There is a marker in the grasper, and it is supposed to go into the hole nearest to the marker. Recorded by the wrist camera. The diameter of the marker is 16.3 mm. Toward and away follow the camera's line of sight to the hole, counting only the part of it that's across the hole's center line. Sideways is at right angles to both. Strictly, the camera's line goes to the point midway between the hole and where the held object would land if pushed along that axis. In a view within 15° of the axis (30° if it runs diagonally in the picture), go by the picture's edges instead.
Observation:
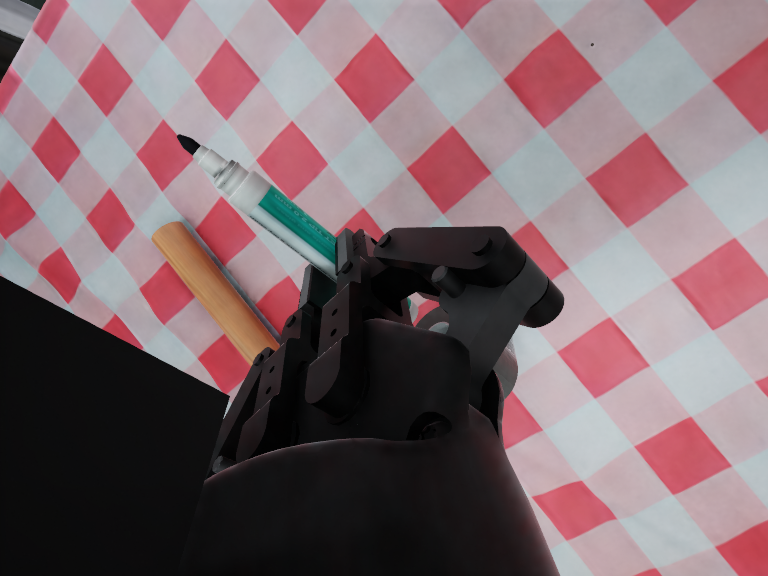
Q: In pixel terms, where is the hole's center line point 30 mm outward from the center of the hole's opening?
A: [400, 307]

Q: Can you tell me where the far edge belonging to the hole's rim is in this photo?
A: [429, 330]

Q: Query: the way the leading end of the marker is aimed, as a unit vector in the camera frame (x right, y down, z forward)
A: [0.70, 0.56, 0.45]

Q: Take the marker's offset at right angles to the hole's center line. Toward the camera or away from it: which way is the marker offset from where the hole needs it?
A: Away

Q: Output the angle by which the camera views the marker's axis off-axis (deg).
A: 58°

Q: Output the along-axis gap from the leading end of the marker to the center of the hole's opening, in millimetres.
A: 21.4 mm

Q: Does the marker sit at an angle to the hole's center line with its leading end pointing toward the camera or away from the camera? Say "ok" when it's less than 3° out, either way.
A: Toward

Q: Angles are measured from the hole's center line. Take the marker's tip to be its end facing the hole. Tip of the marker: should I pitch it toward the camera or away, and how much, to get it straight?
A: Away, 4°

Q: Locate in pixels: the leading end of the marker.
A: [408, 317]

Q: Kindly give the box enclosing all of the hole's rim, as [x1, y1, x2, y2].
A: [424, 323, 450, 351]

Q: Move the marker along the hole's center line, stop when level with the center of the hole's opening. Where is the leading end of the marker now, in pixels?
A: [433, 338]

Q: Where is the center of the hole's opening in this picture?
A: [437, 337]
